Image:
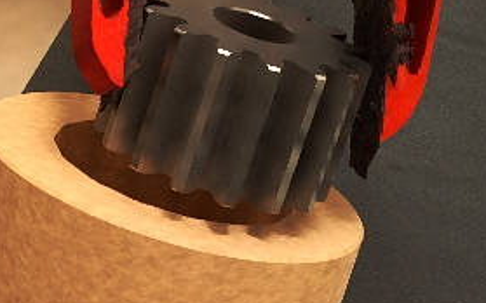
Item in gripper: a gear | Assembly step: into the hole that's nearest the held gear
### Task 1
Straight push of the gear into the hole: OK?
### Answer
No. Shift the gear 5.4 mm left and 6.7 mm away from the camera. Then slide it straight in.
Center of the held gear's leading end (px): (210,159)
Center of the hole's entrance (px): (174,171)
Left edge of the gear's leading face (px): (94,121)
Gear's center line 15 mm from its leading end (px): (236,81)
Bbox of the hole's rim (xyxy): [54, 120, 292, 225]
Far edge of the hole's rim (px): (186,135)
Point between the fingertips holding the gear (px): (234,108)
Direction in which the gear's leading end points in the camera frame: [-0.30, 0.89, 0.34]
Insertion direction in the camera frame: [-0.29, 0.90, 0.32]
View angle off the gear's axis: 71 degrees
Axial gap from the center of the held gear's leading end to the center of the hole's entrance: 6.1 mm
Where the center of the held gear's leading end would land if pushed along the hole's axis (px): (199,191)
